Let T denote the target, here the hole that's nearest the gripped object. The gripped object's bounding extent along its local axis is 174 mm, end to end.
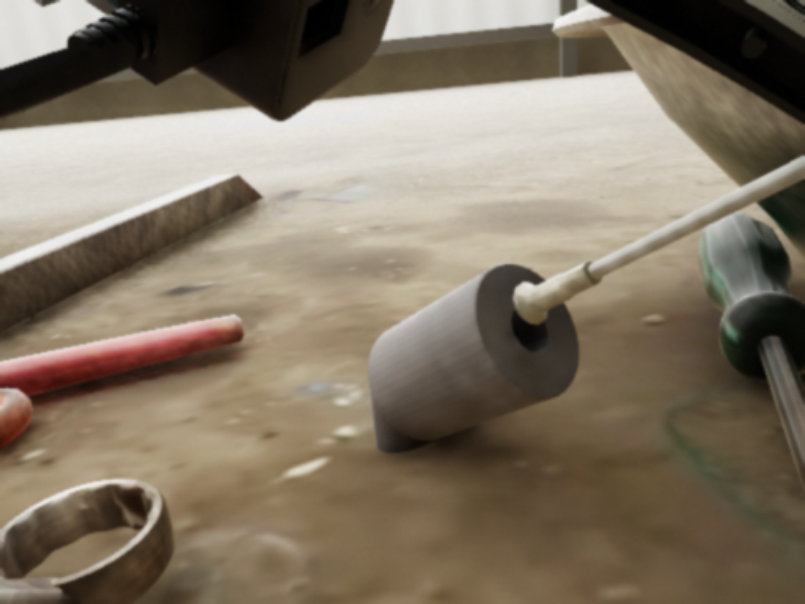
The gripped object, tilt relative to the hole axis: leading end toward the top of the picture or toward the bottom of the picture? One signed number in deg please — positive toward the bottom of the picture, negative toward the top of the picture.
0
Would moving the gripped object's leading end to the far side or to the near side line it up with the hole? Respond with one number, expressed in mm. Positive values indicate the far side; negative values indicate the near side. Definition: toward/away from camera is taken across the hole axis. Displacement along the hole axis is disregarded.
0
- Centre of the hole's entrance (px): (529,328)
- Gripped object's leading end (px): (524,306)
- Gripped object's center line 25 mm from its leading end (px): (621,257)
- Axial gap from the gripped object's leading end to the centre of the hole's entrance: 2 mm
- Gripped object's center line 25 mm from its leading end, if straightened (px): (620,257)
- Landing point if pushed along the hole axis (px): (518,309)
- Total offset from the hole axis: 5 mm
